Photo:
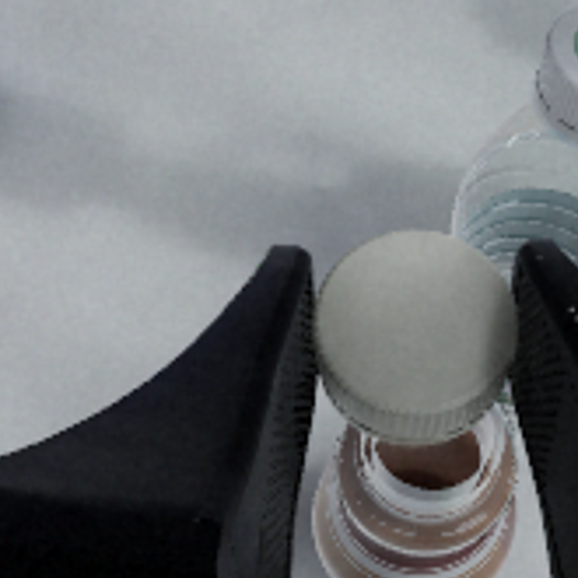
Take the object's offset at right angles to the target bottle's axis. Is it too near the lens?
No
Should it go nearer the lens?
Yes
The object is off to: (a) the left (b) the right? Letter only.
a
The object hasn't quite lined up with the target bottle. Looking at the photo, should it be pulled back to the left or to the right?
It should be pulled back to the right.
